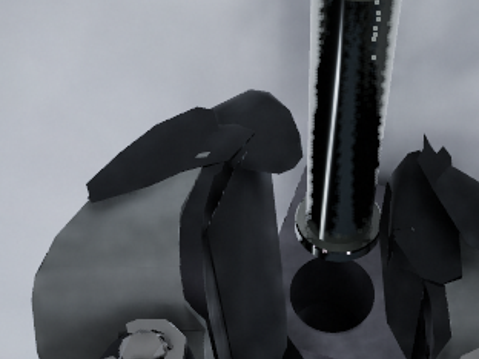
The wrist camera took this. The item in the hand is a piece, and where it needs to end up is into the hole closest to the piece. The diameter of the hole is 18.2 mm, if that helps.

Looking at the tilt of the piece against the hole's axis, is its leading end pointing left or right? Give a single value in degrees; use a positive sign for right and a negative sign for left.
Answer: 1.8
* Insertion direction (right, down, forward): [-0.09, 0.54, 0.84]
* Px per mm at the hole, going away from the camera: 4.2
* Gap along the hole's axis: 27.4 mm
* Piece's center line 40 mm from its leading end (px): (351, 56)
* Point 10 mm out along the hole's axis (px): (335, 271)
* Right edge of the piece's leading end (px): (381, 232)
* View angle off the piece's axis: 37.3 deg
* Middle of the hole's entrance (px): (332, 292)

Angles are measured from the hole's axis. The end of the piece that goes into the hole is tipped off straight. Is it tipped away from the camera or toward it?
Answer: toward

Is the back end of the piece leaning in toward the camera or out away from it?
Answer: away
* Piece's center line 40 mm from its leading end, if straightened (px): (357, 79)
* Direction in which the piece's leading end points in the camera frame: [-0.07, 0.64, 0.77]
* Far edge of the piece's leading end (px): (342, 194)
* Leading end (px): (338, 227)
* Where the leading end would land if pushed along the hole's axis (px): (330, 292)
